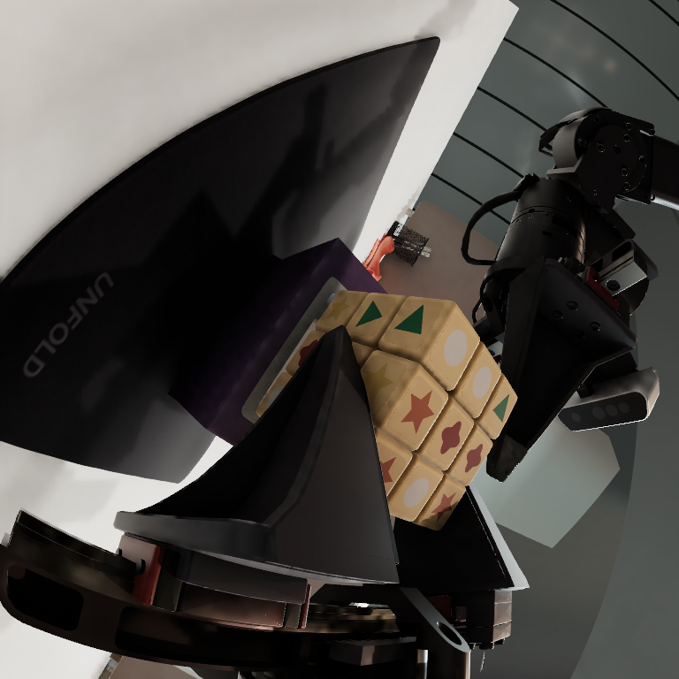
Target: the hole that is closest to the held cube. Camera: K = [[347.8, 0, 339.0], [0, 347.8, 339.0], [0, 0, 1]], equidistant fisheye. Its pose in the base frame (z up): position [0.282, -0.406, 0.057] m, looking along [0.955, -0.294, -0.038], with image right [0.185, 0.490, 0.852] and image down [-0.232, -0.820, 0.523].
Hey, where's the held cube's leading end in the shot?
(345, 385)
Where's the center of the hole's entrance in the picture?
(343, 386)
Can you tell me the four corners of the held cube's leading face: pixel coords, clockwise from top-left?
(339, 288), (415, 364), (349, 465), (253, 410)
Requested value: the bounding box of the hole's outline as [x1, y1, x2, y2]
[255, 290, 407, 471]
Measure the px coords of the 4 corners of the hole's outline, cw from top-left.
(333, 290), (407, 368), (352, 471), (255, 408)
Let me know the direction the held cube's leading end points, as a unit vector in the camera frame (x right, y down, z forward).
[-0.52, -0.17, 0.84]
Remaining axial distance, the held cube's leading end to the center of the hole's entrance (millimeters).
7.1 mm
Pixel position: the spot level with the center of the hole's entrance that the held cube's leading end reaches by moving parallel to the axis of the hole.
(335, 383)
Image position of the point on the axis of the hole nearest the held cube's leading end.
(353, 388)
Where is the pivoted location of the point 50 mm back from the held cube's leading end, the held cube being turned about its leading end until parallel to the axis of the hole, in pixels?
(442, 402)
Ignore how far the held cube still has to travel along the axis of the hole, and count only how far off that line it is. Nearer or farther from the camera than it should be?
nearer
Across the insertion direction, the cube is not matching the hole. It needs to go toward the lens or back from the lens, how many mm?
Back from the lens, 4.8 mm.
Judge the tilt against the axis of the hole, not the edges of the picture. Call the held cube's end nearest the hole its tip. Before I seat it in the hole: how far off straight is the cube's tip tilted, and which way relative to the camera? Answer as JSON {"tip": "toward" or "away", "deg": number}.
{"tip": "away", "deg": 2}
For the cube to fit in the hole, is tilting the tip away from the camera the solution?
No
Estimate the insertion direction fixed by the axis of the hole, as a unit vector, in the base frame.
[0.66, -0.52, -0.54]
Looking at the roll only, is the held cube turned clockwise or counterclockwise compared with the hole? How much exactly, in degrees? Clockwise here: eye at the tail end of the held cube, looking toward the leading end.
Counterclockwise, 3°
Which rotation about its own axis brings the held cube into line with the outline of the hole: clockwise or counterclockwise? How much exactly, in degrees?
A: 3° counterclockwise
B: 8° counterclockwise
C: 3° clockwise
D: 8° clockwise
C
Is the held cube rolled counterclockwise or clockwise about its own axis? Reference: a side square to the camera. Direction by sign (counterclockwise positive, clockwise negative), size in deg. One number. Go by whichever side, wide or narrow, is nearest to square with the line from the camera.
-8
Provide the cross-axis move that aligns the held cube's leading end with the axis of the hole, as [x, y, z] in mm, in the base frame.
[2.9, -0.3, 3.8]
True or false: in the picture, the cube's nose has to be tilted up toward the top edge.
False
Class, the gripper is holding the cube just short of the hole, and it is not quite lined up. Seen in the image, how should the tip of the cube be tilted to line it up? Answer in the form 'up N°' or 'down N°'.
down 10°
